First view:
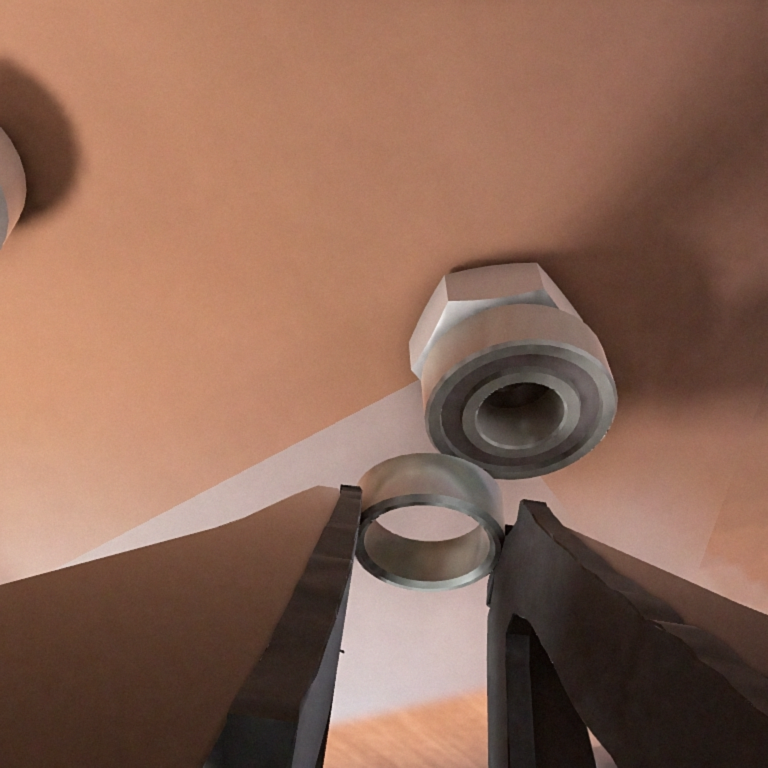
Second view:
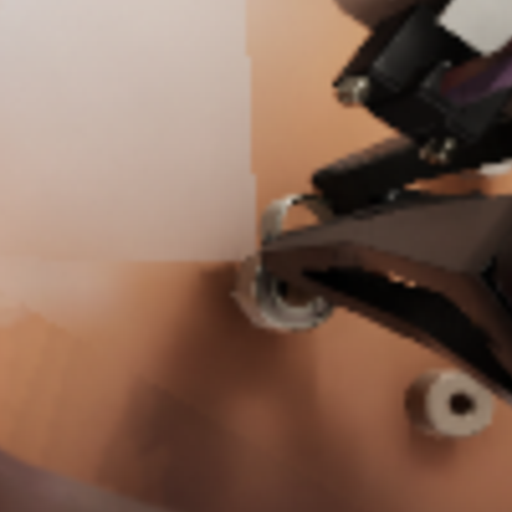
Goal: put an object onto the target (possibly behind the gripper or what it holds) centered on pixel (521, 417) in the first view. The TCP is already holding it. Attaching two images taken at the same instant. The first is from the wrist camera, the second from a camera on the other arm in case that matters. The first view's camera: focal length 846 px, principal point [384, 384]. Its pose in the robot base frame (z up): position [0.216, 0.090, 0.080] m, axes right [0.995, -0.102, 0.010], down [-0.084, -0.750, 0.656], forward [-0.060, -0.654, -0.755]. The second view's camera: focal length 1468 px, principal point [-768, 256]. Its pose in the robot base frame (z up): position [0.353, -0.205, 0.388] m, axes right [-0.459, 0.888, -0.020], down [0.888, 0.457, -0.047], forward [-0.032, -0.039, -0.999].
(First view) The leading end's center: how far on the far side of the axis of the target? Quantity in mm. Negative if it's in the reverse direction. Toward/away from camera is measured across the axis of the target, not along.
8.7
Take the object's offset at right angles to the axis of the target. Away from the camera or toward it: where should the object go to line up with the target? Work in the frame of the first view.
Toward it
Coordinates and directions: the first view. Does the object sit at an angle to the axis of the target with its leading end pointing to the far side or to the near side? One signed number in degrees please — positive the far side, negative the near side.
-0.8
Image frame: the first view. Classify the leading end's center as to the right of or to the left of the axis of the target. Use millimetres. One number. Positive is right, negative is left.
-11.6
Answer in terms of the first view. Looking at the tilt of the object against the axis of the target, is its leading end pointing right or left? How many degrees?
right, 4.6°
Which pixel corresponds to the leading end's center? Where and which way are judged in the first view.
[428, 500]
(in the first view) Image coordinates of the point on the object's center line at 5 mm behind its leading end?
[426, 534]
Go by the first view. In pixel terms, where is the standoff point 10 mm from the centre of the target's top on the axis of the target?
[533, 484]
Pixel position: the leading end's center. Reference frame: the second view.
[292, 231]
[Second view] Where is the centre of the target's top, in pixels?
[298, 288]
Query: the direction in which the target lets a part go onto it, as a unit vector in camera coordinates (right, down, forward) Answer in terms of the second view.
[0.02, 0.05, 1.00]
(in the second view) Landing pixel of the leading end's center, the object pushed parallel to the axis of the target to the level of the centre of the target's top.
[284, 232]
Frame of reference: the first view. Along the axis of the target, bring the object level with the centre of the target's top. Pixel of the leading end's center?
[426, 481]
